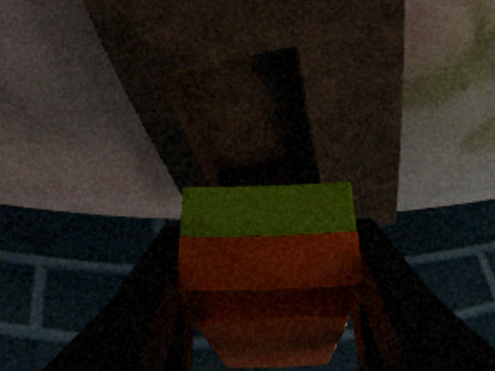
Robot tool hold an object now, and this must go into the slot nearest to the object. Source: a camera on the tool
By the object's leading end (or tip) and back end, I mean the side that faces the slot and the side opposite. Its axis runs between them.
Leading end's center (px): (271, 246)
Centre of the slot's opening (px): (252, 142)
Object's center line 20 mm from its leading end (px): (274, 328)
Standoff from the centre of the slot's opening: 29.7 mm
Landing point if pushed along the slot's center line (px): (255, 146)
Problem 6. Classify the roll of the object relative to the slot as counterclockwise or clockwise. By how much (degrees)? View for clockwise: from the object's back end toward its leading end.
Clockwise, 7°
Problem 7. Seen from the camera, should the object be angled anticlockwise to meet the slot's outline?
Yes
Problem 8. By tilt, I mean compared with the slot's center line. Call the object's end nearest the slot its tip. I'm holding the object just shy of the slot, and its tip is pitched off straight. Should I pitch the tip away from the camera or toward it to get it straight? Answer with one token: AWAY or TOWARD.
AWAY
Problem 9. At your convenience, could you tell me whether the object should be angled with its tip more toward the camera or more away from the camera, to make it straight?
Away
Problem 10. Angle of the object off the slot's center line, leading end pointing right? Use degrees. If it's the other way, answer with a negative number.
+7
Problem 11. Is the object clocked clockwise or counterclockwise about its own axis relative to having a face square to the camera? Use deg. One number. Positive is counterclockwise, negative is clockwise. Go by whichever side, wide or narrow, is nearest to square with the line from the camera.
+1
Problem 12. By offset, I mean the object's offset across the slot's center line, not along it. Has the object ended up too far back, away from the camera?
Yes
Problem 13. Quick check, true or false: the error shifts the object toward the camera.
False
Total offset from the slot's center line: 1.7 mm
